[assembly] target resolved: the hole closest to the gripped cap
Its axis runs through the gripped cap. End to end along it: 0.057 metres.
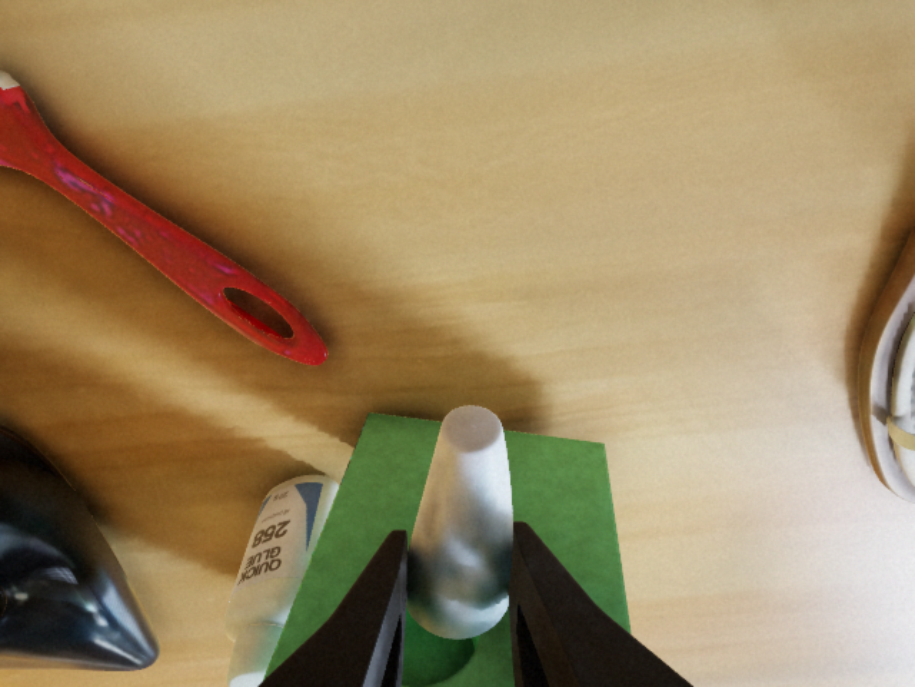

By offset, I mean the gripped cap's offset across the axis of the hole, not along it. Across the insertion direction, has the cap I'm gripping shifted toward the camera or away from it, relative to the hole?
It has shifted toward the camera.
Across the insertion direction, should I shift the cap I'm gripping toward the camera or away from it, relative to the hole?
I should shift it away from the camera.
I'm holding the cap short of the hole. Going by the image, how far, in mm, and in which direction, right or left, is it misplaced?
8 mm, right
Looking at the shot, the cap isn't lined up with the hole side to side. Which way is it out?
Right
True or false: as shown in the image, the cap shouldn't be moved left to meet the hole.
False
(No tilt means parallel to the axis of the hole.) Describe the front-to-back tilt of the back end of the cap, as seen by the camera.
Leaning toward the camera
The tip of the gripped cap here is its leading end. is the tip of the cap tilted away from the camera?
yes
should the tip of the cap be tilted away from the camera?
no
